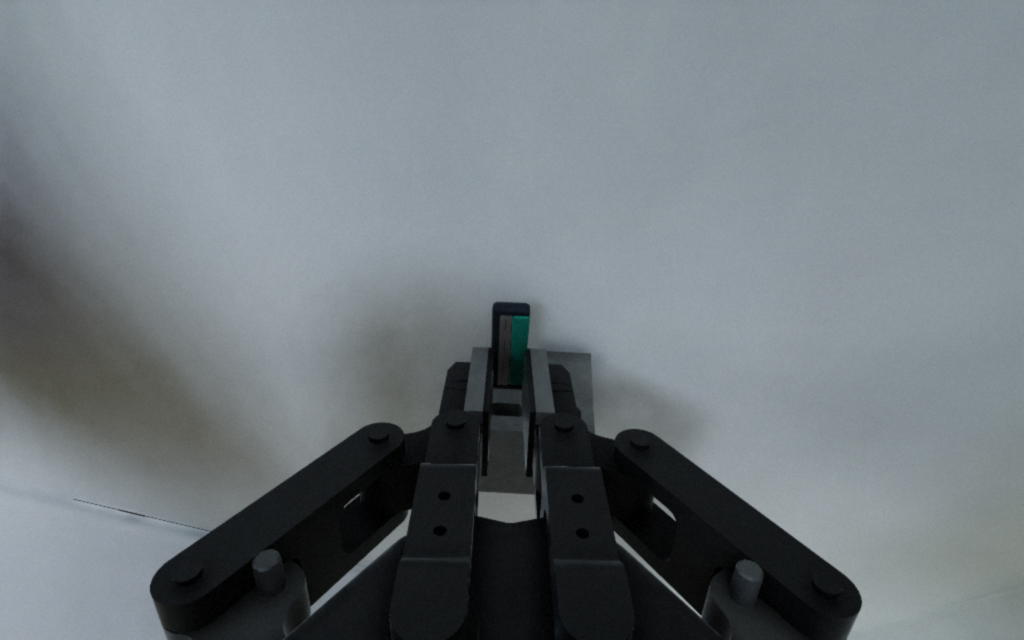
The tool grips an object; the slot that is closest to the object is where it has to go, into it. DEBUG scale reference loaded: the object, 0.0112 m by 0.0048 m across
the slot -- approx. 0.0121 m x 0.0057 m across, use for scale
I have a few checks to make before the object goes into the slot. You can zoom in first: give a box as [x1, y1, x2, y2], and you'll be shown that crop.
[400, 300, 560, 460]
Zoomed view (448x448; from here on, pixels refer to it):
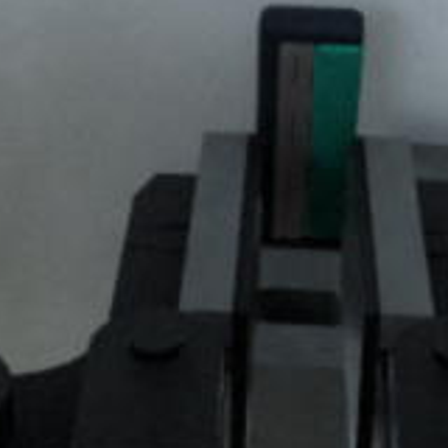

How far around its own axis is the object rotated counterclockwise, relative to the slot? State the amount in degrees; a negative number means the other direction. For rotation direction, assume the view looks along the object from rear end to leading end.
1

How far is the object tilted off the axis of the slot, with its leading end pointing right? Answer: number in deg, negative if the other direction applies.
-1

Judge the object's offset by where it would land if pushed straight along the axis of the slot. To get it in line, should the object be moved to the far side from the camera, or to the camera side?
To the far side from the camera, 4.1 mm.

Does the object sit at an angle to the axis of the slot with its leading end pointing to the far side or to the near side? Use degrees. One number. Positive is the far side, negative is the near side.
1
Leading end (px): (300, 234)
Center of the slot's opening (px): (296, 306)
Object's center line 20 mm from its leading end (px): (305, 130)
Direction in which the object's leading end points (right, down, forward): [-0.04, 0.67, 0.74]
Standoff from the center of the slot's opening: 21.4 mm
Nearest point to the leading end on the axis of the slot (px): (299, 207)
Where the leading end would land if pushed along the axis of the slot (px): (297, 333)
